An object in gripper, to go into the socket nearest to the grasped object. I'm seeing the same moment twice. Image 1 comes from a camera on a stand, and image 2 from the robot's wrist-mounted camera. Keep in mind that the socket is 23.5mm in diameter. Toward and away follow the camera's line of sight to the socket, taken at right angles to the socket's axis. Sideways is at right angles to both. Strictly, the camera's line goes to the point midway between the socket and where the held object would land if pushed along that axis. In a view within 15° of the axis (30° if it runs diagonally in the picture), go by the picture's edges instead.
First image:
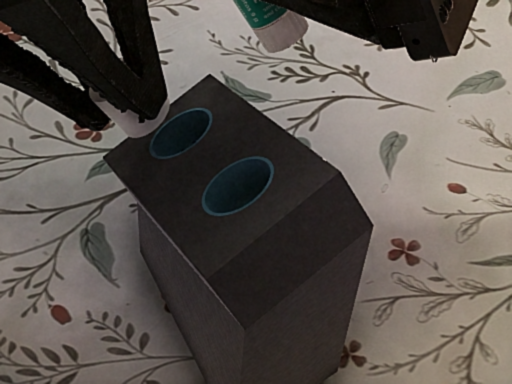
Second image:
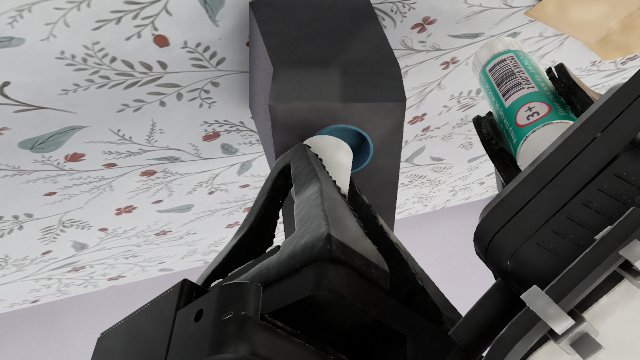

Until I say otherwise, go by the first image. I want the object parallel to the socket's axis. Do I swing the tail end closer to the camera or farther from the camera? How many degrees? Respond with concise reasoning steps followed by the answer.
Leading end at x=146, y=115
10 mm back along its center line: x=130, y=97
If it were straight, that would be at x=131, y=94
The difference has a component of 1.6 px closer to the camera
At about 1.25 px/mm, that's 1.6 / 1.25 = 1.3 mm
Its tail end leans asin(1.3 / 10) = 7° that way, so its leading end points farther from the camera
So: Farther, 7°
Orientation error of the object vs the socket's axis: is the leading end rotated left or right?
Right
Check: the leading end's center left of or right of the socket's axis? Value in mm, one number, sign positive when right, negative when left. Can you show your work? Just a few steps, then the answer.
Leading end at x=146, y=115, socket at x=180, y=132
Gap along the axis ≈ 10.1 mm
Pushed straight in, it lands at x=161, y=135
Its miss has a component of 17.1 px left
Scale that way ≈ 2.82 px/mm
Offset = 17.1 / 2.82 = 6.1 mm
So: -6.1
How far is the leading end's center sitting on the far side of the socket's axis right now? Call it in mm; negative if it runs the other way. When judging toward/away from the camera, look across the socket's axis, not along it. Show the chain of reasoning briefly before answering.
The first image: leading end at x=146, y=115, socket at x=180, y=132
The second image: leading end at x=326, y=153, socket at x=340, y=150
Let g be the gap along the axis, d the offset away from the first image's camera, and s the offset to the right in the first image
s ≈ -6.1 mm
In the first image it looks 11.9 mm out along the axis: 0.88 g + 0.48 d = 11.9
In the second image it looks 1.0 mm out along the axis: 0.64 g - 0.77 d + 0.08 s = 1.0
Solving: g = 10.0 mm, d = 6.4 mm
So: 6.4
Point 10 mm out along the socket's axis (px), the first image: x=165, y=112
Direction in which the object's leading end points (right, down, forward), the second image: [0.14, -0.76, 0.63]
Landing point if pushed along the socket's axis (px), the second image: x=326, y=137
